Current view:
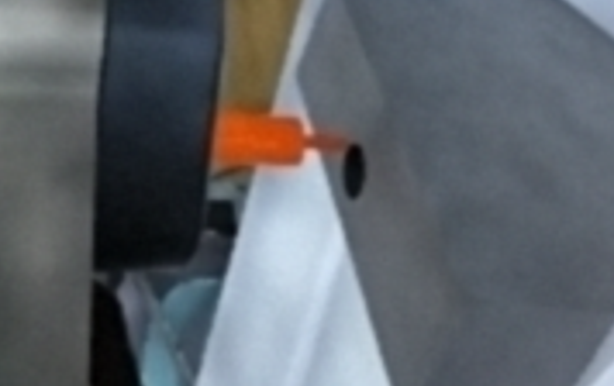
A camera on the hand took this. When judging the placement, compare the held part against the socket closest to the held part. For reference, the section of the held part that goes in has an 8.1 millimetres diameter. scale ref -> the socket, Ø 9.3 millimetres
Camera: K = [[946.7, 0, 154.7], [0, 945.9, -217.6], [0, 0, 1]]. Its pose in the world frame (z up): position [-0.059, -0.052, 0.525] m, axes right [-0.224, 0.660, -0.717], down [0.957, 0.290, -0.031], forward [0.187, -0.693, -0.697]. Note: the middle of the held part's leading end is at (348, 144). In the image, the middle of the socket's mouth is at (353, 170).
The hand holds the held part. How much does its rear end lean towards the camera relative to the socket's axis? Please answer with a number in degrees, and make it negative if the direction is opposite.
-1

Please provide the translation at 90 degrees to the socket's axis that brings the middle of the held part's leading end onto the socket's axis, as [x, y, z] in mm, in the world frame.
[3.6, 1.8, 1.3]

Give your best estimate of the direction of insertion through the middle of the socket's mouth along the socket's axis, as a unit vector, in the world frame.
[0.00, 0.58, -0.82]

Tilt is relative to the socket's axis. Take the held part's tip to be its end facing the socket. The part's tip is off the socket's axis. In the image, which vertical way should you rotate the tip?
Down

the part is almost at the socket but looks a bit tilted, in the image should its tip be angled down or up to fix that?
its tip should be angled down.
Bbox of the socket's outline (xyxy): [342, 143, 364, 199]
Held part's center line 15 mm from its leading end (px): (267, 139)
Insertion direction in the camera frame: [0.97, 0.19, 0.17]
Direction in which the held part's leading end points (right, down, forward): [0.98, 0.12, 0.17]
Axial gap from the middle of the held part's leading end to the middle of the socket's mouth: 1 mm
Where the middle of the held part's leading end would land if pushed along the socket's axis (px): (354, 145)
